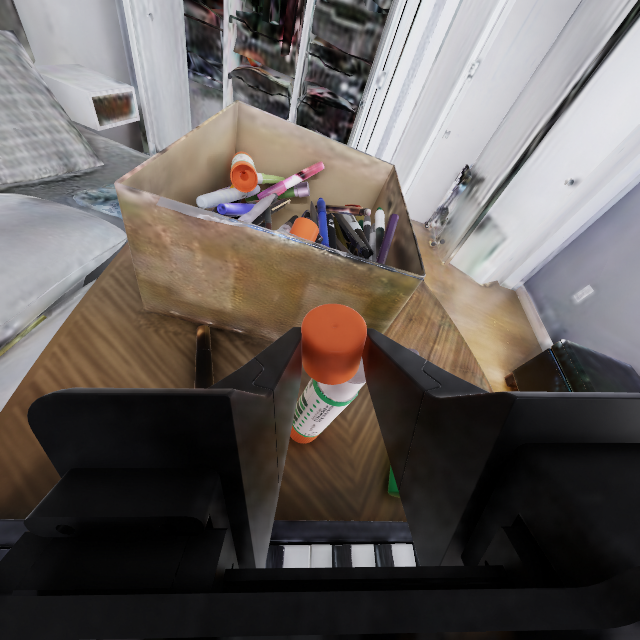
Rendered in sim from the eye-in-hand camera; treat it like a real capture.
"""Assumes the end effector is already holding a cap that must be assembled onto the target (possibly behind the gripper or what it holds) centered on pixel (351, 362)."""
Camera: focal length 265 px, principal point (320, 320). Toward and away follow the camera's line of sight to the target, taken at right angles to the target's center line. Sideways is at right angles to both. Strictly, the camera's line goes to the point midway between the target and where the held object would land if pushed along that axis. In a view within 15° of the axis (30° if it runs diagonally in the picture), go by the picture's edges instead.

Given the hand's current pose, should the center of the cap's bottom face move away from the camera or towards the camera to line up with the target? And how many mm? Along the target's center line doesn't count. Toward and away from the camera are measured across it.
11.2 mm away

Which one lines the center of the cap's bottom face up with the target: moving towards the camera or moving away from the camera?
Away

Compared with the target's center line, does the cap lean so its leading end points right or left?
Right

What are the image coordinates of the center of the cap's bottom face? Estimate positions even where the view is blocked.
(330, 358)

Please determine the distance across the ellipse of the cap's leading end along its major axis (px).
58

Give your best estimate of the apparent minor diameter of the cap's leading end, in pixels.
49

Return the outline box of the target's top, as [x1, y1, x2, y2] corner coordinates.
[329, 342, 372, 384]

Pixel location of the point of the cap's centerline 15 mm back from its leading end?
(333, 338)

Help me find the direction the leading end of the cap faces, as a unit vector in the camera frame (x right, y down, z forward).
[-0.03, 0.67, 0.75]

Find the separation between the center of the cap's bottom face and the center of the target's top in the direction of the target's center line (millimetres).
7.3

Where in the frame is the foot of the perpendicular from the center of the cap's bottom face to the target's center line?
(357, 354)

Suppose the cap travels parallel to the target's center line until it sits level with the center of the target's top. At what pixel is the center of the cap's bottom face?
(325, 366)
